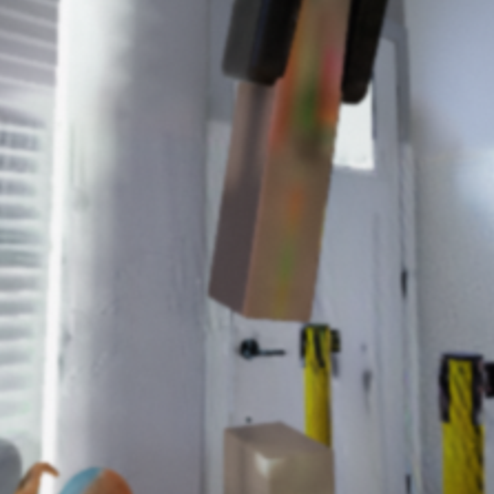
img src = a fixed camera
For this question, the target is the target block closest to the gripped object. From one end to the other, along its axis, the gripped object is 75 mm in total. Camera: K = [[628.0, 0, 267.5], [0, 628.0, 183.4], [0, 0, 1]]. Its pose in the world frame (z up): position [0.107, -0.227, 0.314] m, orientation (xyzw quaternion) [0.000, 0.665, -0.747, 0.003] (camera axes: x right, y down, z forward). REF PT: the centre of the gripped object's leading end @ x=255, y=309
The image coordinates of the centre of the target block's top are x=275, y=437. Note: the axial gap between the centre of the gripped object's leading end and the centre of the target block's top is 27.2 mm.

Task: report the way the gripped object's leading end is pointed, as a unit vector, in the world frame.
[0.15, -0.06, -0.99]

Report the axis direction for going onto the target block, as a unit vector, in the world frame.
[0.00, 0.00, -1.00]

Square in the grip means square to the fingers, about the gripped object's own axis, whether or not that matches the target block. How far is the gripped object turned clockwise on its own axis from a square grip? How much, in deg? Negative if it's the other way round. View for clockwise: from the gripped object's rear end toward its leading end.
+0.6

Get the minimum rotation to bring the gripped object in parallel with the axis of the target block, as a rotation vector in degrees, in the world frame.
[4, 9, 0]

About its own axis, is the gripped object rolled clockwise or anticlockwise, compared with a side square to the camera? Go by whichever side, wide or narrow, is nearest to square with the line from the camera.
anticlockwise

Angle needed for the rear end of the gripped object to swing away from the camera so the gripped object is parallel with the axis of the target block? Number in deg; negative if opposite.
+3.6

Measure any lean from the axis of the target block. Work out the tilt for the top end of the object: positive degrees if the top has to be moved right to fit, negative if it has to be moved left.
-8.7°

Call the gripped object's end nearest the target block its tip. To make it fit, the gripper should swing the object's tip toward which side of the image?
Right

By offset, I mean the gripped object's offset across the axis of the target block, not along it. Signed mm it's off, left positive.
4.2 mm

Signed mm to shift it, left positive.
-4.2 mm

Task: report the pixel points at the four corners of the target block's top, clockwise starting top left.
x=221, y=427, x=281, y=420, x=335, y=449, x=267, y=459

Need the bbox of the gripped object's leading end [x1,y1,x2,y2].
[205, 296, 311, 324]

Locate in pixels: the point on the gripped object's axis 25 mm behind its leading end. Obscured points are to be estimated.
x=272, y=195

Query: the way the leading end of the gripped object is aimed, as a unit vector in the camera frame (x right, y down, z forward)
[-0.15, 0.99, -0.05]

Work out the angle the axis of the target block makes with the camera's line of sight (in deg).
74.7

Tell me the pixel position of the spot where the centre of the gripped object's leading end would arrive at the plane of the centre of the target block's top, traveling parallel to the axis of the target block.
x=255, y=439

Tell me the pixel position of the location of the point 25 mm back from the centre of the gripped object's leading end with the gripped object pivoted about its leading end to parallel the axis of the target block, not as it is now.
x=255, y=195
